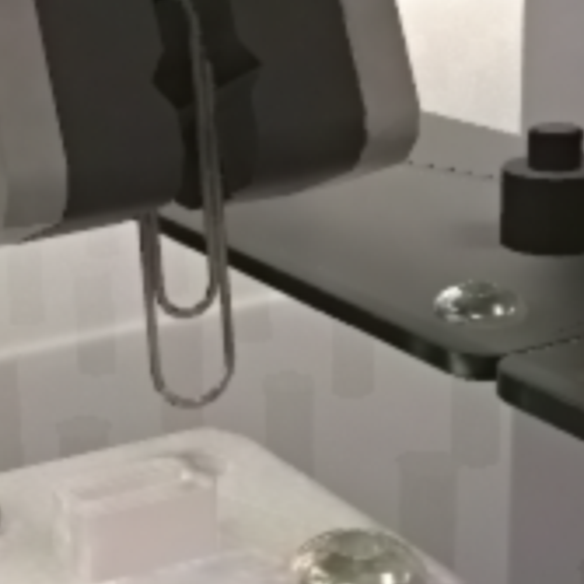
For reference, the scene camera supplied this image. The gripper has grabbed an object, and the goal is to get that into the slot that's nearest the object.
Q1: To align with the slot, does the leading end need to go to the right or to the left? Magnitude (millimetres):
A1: Left, 5.3 mm

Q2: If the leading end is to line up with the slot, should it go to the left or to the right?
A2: Left

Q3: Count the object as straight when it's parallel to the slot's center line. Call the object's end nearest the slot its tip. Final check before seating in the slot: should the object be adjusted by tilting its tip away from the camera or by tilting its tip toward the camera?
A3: It should be adjusted by tilting its tip 6° away from the camera.

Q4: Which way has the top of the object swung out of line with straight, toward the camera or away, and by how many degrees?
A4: Away from the camera, 6°

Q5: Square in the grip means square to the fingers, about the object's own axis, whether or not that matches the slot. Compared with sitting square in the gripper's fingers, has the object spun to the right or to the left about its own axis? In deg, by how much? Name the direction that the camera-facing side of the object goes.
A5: 0 degrees

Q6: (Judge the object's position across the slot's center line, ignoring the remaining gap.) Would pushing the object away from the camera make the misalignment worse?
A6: Yes

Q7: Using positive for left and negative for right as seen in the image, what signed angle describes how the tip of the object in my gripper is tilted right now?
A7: -2°
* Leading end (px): (196,408)
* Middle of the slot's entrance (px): (133,483)
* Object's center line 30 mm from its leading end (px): (167,43)
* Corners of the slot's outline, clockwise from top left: (72,490), (180,465), (193,475), (84,501)
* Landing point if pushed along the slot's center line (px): (198,453)
